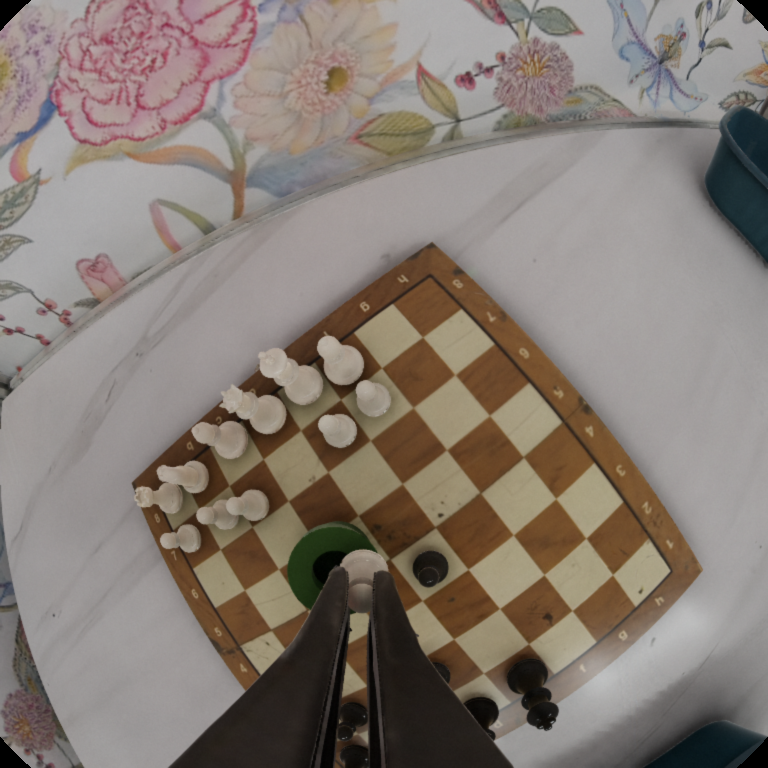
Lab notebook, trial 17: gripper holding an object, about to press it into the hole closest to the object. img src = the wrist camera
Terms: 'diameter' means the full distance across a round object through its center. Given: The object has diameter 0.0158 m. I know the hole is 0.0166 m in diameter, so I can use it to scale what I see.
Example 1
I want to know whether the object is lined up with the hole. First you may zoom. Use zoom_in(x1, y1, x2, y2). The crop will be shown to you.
zoom_in(250, 460, 440, 650)
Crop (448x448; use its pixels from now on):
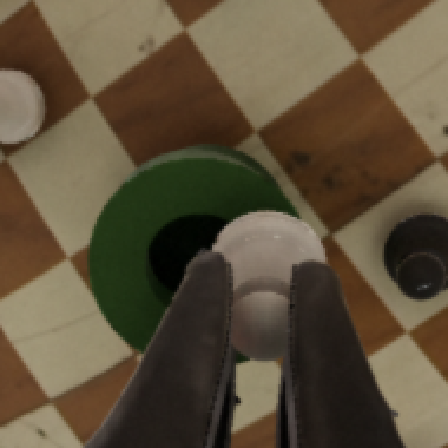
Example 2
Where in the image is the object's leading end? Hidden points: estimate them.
x=268, y=262
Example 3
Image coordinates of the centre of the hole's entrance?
x=200, y=266
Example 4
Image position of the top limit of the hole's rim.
x=201, y=213
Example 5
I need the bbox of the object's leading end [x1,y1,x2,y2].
[210, 210, 325, 311]
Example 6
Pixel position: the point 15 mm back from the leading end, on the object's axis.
x=265, y=309
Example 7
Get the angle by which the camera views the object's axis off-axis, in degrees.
23
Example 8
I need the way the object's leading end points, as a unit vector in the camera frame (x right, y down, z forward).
[-0.03, 0.11, 0.99]
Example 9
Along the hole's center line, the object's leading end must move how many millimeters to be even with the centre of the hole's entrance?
Unclear from nearly end-on: probably 7 to 22 mm. A side view would settle it.
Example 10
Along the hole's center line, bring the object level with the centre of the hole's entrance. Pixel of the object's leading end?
x=259, y=249
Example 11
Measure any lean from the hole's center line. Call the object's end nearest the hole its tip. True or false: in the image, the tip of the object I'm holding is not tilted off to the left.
True
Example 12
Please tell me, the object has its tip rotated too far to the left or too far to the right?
Too far to the right.
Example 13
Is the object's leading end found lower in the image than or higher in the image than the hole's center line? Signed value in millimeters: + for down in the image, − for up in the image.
-2.9
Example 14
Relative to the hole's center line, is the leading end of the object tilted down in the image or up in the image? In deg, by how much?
13 degrees up
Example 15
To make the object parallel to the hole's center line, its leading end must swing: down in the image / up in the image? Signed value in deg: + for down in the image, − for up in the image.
+13
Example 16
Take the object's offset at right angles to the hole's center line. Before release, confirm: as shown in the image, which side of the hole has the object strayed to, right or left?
Right
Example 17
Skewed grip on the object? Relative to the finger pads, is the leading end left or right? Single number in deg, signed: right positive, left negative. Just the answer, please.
0
